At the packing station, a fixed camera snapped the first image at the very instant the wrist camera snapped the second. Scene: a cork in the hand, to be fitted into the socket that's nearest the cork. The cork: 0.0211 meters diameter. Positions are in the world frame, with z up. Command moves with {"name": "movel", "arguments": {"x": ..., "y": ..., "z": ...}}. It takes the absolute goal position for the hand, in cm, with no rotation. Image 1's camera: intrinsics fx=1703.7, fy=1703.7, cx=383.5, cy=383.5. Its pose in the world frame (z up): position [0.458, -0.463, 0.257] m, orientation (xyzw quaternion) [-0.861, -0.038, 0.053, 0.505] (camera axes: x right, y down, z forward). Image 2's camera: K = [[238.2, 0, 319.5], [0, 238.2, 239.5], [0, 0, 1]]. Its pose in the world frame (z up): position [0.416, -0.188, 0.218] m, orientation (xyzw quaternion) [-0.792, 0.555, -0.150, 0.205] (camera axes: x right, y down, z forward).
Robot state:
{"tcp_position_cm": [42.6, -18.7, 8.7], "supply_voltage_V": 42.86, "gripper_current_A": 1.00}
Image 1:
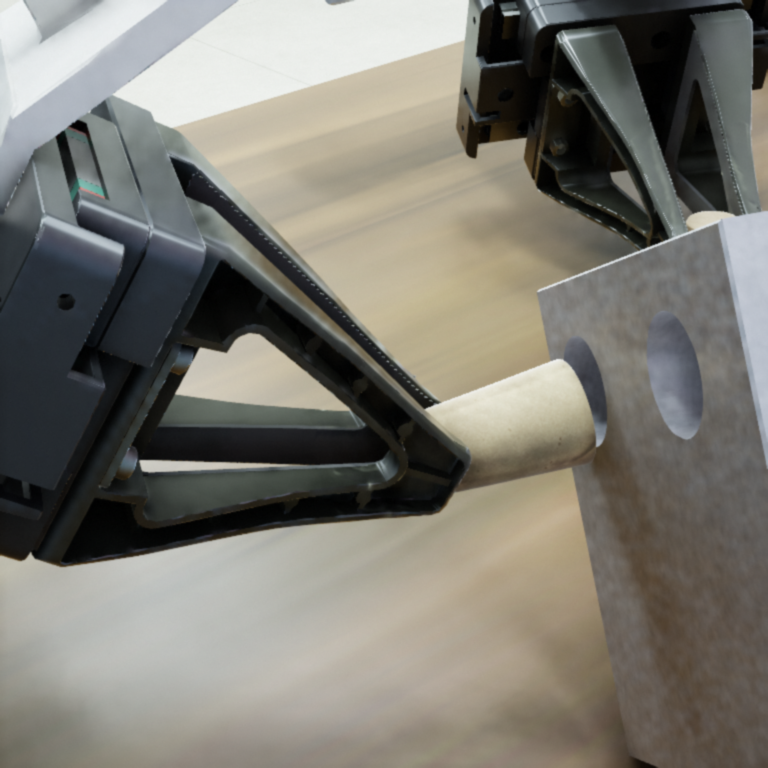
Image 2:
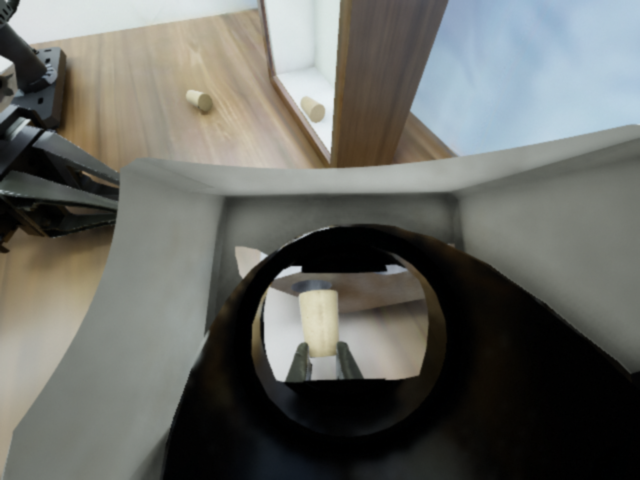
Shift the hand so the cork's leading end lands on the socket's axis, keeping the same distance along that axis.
{"name": "movel", "arguments": {"x": 42.5, "y": -18.4, "z": 8.9}}
